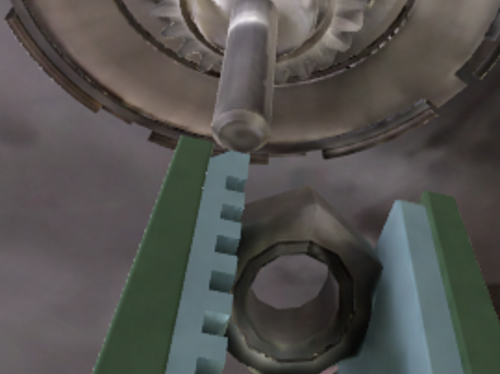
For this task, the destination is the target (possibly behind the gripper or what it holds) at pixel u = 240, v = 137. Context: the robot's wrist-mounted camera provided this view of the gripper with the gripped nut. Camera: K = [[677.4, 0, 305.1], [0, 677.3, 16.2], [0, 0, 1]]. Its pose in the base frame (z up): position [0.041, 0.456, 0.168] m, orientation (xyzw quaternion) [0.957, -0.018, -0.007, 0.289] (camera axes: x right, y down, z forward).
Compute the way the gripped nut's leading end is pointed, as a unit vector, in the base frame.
[-0.13, -0.52, -0.84]
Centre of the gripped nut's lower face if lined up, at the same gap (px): [219, 309]

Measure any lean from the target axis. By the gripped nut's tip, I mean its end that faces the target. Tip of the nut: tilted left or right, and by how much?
Left by 4°

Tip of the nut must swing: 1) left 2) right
2
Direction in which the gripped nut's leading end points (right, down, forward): [-0.11, -0.03, 0.99]
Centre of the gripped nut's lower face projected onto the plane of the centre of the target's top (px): [292, 98]
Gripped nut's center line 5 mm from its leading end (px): [291, 287]

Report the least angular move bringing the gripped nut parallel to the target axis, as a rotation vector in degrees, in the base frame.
[32, -8, 0]

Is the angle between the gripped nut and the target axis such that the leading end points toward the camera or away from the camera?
Away

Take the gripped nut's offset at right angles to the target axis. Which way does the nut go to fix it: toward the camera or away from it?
Away from the camera, 8.6 mm.

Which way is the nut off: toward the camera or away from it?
Toward the camera, 8.6 mm.

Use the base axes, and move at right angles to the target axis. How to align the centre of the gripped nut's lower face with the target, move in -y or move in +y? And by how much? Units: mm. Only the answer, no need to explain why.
7.6 mm -y
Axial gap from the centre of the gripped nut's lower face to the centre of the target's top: 29.2 mm
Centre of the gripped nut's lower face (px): [287, 268]
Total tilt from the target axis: 33 degrees
